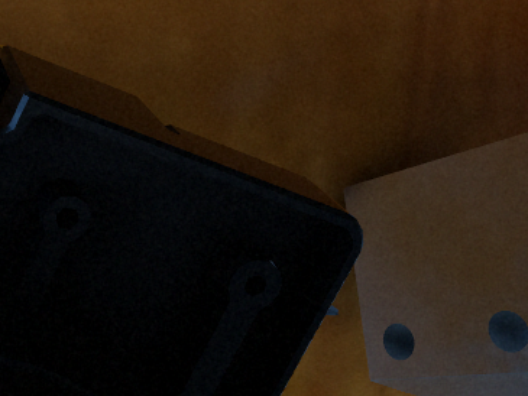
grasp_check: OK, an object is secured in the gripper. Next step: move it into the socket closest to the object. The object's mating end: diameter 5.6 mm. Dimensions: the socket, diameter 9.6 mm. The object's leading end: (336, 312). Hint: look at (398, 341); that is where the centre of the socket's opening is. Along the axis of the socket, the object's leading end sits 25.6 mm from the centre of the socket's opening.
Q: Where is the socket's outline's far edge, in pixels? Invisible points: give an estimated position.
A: (383, 336)

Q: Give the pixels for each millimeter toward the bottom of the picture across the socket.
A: 3.7

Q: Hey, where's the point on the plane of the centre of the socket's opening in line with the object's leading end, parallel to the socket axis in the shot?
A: (404, 336)

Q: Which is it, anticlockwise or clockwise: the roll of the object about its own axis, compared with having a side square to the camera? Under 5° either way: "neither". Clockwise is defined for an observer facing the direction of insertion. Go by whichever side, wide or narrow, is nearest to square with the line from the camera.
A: Anticlockwise

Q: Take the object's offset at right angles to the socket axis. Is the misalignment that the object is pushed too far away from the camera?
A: No

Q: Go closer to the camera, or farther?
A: Farther.

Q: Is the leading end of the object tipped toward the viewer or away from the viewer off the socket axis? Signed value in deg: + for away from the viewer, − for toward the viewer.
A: -7

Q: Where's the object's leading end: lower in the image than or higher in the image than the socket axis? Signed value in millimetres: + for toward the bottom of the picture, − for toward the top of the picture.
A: -1.8

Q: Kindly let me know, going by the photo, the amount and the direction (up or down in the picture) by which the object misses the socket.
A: Up, 1.8 mm

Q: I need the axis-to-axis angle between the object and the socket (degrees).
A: 7
